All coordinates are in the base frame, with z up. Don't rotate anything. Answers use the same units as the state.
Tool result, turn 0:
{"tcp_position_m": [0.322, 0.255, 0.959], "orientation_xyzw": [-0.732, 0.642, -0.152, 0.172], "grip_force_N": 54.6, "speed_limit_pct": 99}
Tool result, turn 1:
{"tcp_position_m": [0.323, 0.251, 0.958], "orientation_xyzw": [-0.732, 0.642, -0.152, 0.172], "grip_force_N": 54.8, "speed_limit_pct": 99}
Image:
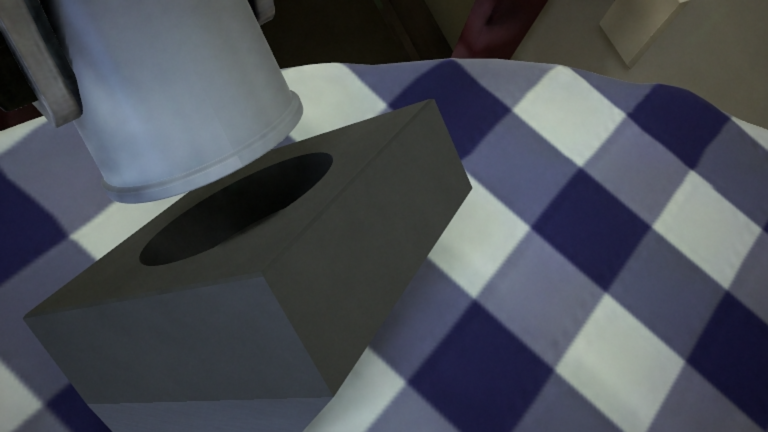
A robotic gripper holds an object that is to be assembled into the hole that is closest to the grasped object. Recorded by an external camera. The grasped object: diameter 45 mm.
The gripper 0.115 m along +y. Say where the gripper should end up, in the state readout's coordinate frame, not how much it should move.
[0.323, 0.366, 0.958]

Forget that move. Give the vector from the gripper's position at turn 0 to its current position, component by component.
[0.001, -0.004, -0.001]

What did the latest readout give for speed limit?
99%
